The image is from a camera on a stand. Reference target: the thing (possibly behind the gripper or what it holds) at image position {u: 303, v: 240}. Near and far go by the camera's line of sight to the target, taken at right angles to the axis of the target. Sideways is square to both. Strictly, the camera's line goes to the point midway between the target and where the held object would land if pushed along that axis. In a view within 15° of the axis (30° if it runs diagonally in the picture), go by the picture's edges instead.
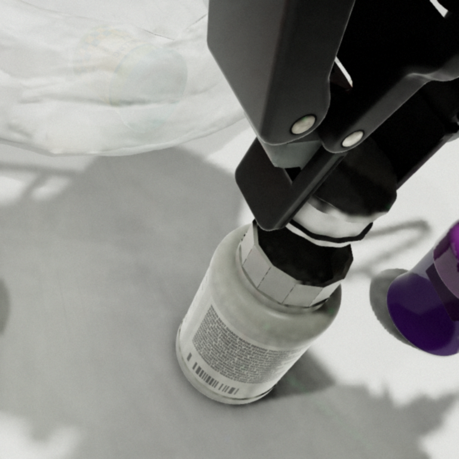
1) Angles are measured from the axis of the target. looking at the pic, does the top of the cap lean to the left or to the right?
right
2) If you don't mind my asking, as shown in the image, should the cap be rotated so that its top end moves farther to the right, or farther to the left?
Its top end should move 5.2° farther to the left.
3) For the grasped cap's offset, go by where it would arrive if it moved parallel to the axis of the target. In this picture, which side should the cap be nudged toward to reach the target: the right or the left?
It should be nudged toward the right.
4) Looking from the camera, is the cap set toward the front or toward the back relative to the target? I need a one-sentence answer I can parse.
It is set toward the back.
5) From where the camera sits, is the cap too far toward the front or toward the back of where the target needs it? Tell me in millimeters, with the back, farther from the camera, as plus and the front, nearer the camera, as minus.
+8.5 mm
